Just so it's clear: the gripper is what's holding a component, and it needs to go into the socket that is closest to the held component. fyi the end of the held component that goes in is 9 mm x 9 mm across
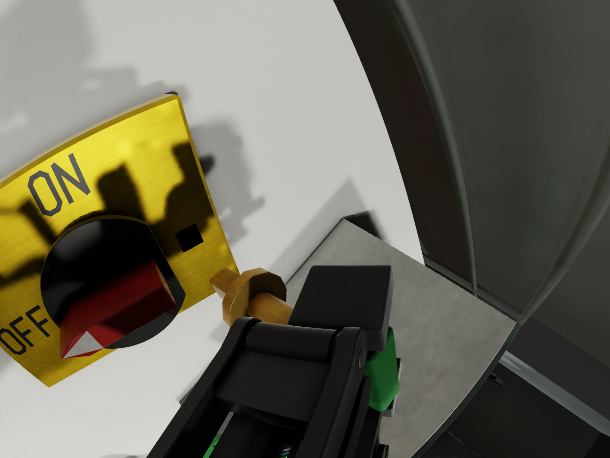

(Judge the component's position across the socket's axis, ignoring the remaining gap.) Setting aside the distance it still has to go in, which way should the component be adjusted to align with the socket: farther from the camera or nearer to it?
Nearer
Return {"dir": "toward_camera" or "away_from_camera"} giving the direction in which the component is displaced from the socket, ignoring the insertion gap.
{"dir": "away_from_camera"}
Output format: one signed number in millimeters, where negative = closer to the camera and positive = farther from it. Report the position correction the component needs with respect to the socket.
-2.0
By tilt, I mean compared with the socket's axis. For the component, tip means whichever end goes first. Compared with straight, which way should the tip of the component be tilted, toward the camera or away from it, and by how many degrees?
Toward the camera, 6.6°
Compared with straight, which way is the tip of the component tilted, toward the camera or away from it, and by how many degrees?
Away from the camera, 6.6°
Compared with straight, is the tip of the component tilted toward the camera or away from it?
The tip is tilted 6.6° away from the camera.
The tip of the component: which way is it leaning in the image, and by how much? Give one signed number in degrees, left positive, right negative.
12.2°
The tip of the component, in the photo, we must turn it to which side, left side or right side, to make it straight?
right
